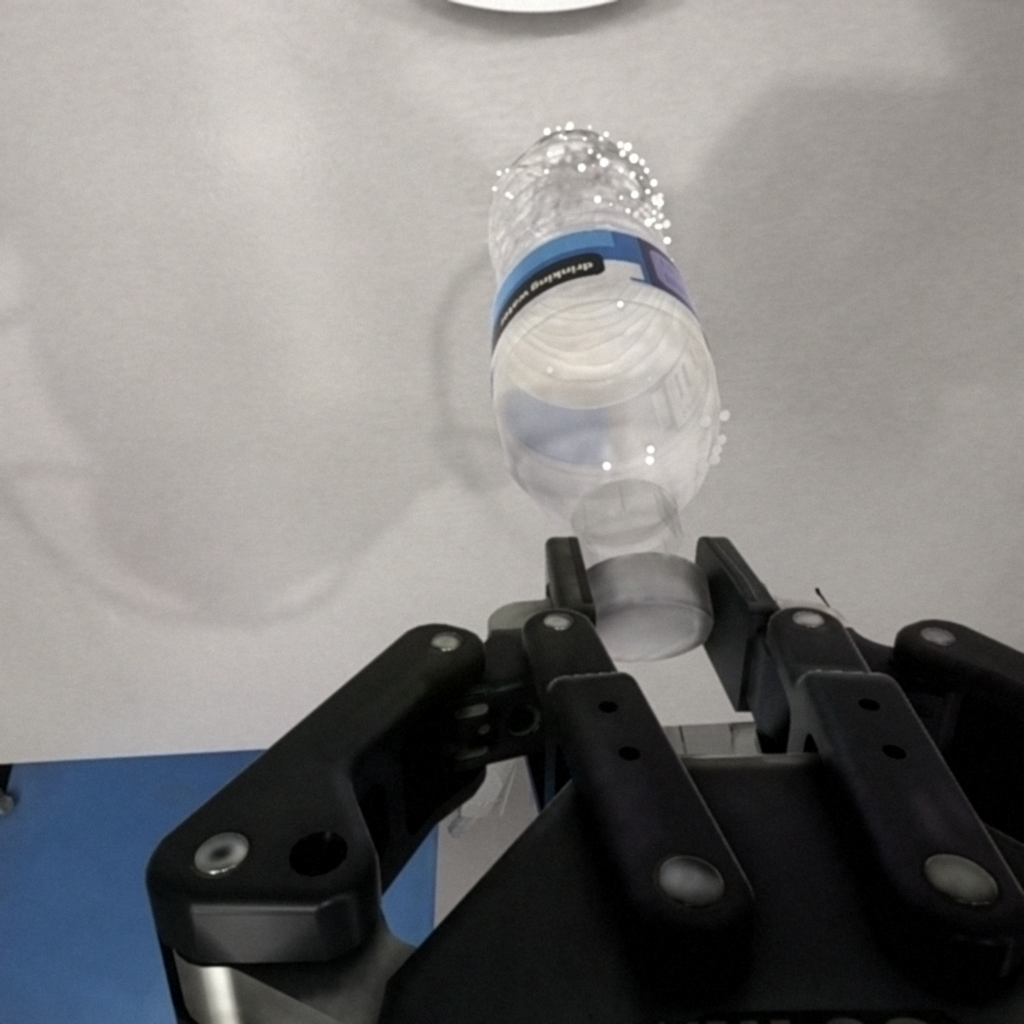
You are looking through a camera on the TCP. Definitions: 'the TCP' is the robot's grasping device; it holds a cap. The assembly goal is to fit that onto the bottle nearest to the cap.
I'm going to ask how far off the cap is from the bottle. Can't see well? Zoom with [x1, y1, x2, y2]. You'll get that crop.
[550, 480, 760, 690]
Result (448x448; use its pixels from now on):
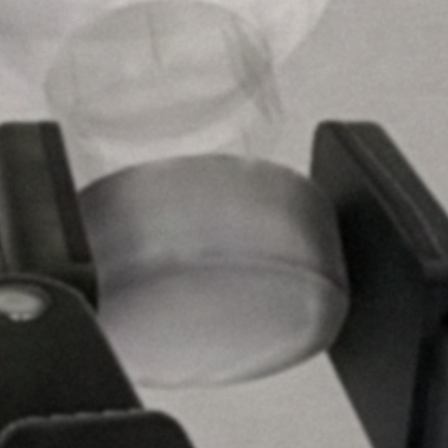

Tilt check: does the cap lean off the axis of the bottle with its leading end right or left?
Right

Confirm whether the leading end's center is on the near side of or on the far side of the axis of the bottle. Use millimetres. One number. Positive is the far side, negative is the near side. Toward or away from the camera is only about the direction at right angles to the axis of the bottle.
4.5

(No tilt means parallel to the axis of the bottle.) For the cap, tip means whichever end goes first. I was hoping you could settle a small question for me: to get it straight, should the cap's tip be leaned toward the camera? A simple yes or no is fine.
No

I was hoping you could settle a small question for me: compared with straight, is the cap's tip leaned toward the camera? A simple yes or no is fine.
Yes

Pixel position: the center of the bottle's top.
(169, 143)

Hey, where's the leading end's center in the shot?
(187, 226)

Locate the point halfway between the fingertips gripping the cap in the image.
(180, 205)

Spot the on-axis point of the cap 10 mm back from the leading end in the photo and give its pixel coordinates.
(199, 313)

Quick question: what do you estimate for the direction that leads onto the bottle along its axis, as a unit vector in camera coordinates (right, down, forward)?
[-0.02, -0.69, 0.73]

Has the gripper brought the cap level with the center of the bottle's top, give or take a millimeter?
No

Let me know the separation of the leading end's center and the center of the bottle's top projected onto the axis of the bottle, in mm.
7.8 mm

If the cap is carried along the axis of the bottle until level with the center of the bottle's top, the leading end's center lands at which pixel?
(178, 171)

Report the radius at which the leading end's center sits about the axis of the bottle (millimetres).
4.5 mm
